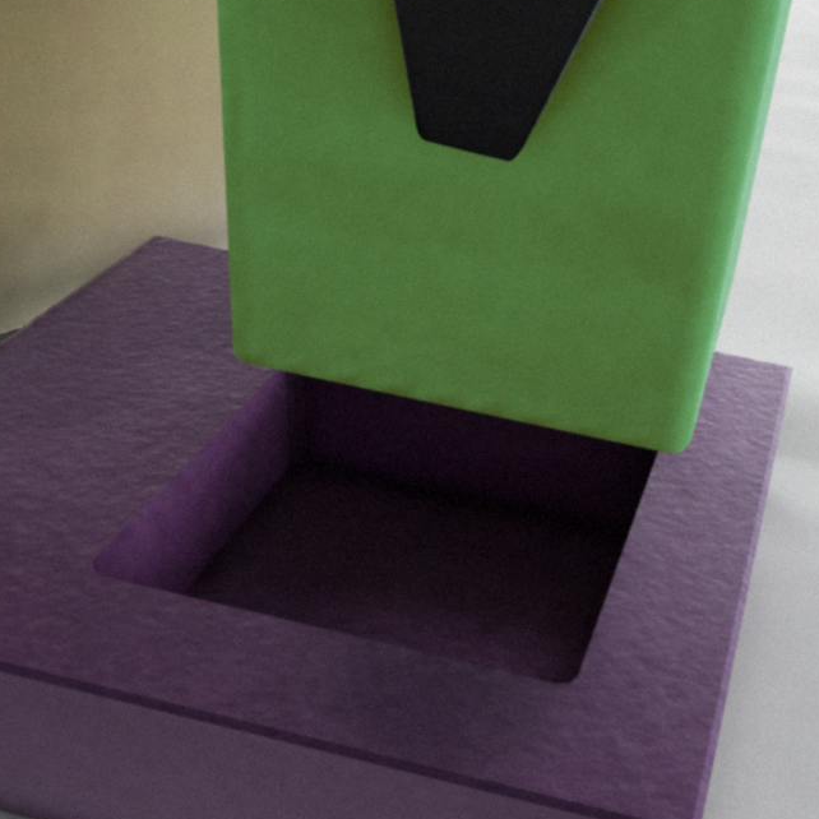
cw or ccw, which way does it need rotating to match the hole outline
cw

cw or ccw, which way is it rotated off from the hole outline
ccw

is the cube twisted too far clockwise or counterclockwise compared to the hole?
counterclockwise

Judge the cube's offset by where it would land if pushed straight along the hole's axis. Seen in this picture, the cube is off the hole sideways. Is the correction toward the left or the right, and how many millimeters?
Toward the left, 12.7 mm

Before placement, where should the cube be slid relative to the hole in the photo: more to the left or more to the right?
It should be slid more to the left.

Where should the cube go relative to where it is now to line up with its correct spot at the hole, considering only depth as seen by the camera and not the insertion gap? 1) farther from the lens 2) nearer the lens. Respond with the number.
2

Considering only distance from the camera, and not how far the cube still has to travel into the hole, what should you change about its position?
Move it closer to the camera
